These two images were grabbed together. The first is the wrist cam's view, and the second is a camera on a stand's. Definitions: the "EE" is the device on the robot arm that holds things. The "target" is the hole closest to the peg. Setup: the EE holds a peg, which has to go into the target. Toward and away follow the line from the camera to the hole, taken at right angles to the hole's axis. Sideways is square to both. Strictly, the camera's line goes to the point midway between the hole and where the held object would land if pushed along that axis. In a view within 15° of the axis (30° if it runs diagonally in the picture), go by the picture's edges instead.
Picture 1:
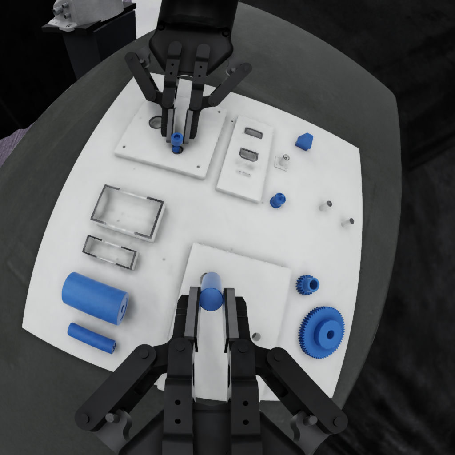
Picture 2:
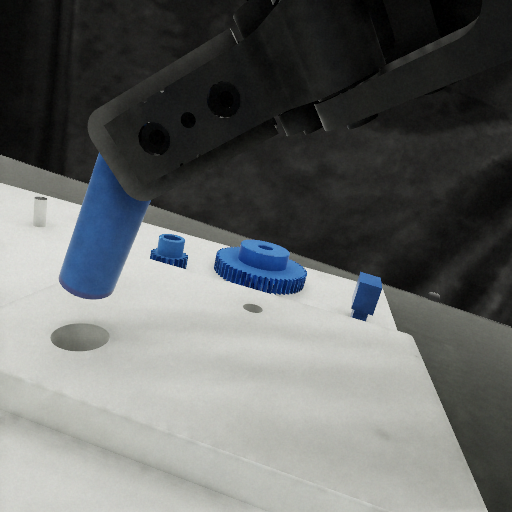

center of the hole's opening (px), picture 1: [208, 281]
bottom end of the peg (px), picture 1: [211, 280]
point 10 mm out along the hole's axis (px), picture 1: [210, 280]
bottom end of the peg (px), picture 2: [87, 283]
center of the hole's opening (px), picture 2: [80, 336]
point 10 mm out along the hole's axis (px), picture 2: [83, 307]
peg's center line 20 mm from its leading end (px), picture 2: [107, 229]
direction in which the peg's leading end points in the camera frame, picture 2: [-0.46, 0.80, 0.38]
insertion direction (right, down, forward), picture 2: [-0.22, 0.94, 0.28]
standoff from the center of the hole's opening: 18.2 mm
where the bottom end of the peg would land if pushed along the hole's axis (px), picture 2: [81, 335]
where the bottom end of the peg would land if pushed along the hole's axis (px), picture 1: [209, 281]
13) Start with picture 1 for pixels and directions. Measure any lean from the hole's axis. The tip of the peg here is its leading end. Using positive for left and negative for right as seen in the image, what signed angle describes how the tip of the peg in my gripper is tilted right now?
-8°
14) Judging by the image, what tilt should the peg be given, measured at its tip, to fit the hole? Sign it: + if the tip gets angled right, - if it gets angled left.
-8°
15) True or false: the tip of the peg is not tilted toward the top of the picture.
False
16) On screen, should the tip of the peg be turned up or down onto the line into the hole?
down
